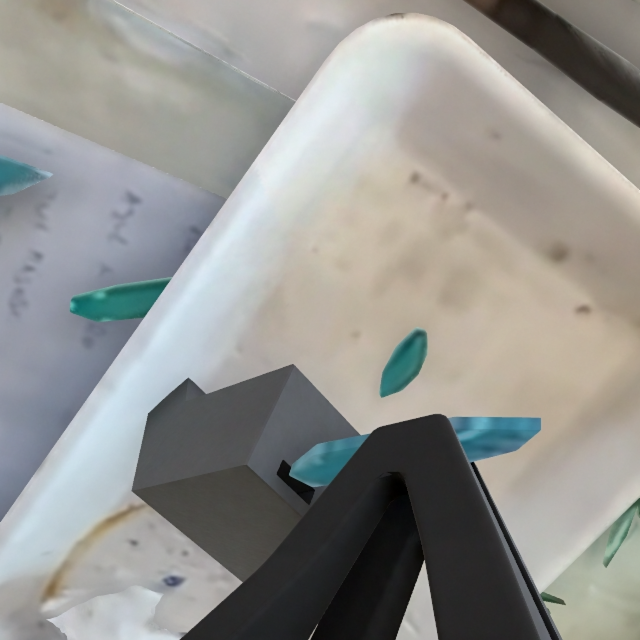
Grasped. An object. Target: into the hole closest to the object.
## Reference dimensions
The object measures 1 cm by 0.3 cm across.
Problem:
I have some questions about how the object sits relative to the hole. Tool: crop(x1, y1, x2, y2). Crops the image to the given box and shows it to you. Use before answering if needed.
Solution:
crop(230, 390, 370, 530)
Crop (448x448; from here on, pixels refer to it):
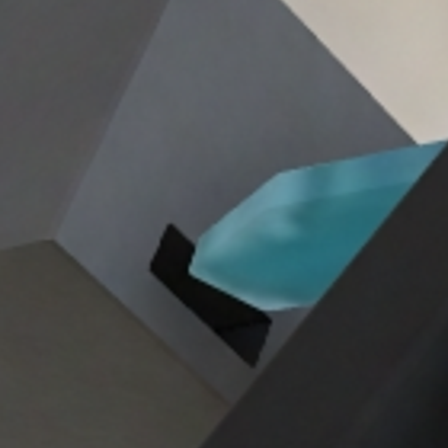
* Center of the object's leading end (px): (200, 262)
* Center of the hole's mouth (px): (211, 295)
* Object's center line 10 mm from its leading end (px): (334, 238)
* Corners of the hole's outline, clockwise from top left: (169, 220), (273, 320), (253, 370), (147, 269)
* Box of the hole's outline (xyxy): [147, 220, 273, 370]
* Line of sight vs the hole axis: 46 deg
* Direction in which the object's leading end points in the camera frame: [-0.84, 0.26, 0.48]
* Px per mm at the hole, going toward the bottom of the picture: 15.8
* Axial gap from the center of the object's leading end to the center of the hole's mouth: 2 mm
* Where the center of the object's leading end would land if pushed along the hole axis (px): (181, 267)
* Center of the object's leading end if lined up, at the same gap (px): (231, 292)
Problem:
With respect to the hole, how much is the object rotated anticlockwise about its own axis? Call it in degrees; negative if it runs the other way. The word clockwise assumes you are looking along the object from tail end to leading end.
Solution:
-1
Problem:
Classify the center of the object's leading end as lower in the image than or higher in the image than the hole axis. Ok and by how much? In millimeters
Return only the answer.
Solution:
Higher, 2 mm
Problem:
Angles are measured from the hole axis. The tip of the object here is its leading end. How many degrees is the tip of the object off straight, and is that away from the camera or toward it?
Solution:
11°, toward the camera
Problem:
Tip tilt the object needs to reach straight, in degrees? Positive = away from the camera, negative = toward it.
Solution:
+11°
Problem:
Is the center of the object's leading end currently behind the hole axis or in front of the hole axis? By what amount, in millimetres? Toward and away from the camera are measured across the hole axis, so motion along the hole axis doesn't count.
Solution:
In front, 2 mm
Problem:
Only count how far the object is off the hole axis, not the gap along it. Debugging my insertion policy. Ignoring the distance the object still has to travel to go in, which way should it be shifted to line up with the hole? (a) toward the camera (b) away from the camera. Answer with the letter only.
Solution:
b
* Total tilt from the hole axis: 11 deg
